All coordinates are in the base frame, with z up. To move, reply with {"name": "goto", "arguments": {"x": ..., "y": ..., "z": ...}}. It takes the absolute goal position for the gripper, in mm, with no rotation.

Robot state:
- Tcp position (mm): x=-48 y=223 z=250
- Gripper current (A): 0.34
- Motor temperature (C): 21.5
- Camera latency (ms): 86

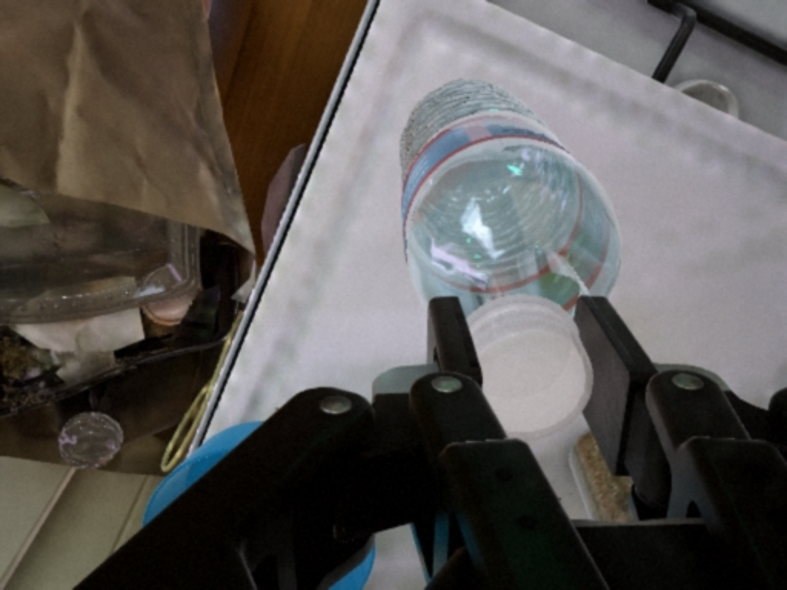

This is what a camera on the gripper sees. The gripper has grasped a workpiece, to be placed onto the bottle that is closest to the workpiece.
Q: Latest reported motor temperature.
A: 21.5 C
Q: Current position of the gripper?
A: x=-48 y=223 z=250
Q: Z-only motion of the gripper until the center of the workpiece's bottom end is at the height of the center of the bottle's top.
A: {"name": "goto", "arguments": {"x": -48, "y": 223, "z": 234}}
